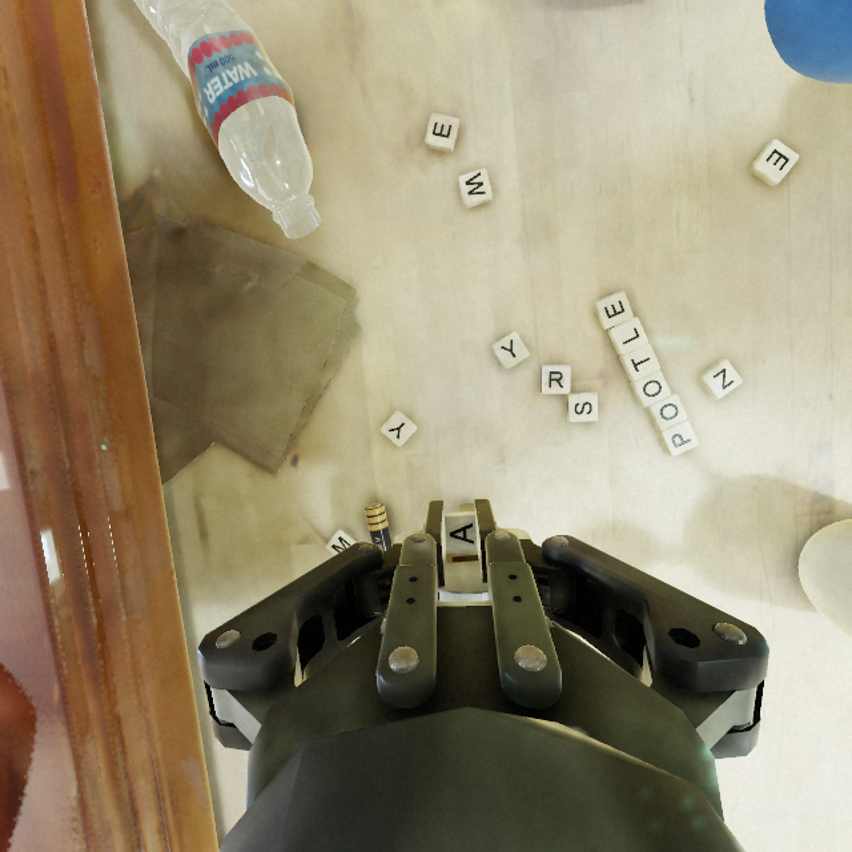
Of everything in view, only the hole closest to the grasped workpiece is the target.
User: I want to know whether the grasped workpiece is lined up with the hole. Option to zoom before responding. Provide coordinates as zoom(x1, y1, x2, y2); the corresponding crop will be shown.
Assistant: zoom(390, 480, 530, 620)
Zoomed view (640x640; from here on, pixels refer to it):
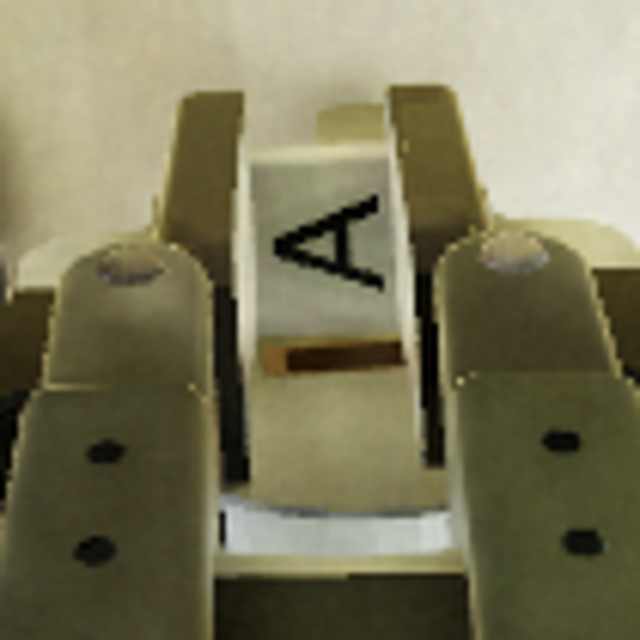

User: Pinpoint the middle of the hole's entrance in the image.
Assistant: (380, 354)

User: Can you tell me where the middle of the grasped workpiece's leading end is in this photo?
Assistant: (327, 328)

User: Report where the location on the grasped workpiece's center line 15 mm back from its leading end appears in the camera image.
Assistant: (320, 189)

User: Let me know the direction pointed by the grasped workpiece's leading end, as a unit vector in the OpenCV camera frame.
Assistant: [0.06, 0.99, 0.10]

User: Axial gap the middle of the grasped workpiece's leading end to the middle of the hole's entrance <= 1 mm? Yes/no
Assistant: no

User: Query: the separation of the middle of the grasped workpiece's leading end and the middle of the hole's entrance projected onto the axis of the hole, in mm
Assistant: 3.4 mm

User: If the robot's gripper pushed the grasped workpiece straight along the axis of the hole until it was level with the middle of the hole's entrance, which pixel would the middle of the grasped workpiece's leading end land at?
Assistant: (330, 359)

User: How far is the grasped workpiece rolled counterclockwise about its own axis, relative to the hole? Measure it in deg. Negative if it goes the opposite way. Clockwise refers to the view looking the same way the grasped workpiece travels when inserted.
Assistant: 1

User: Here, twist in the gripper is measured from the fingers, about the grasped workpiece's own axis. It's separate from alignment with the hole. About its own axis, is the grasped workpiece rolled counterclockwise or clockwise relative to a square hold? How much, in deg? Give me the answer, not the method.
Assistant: counterclockwise, 1 degree
